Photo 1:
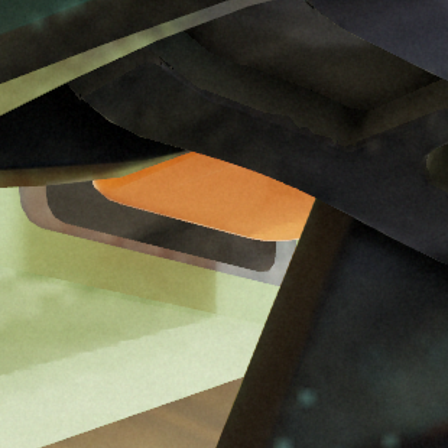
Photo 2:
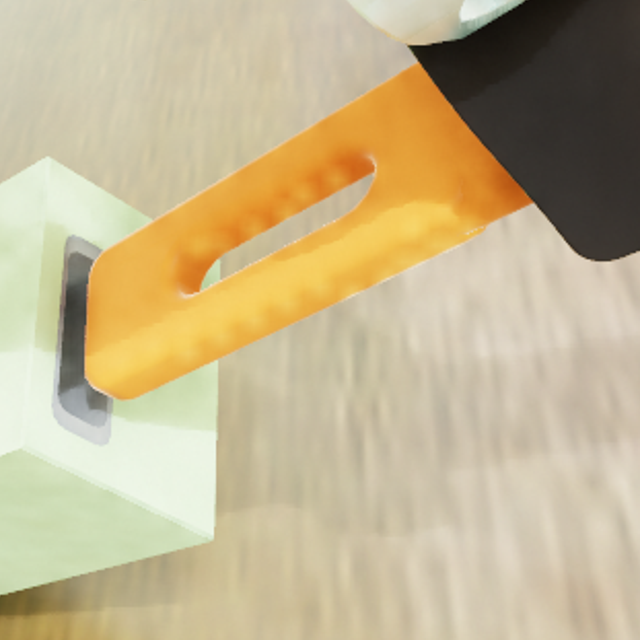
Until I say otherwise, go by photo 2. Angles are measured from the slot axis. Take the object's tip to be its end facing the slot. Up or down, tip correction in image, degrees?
Up 4°
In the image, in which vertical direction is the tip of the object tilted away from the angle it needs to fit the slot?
Down
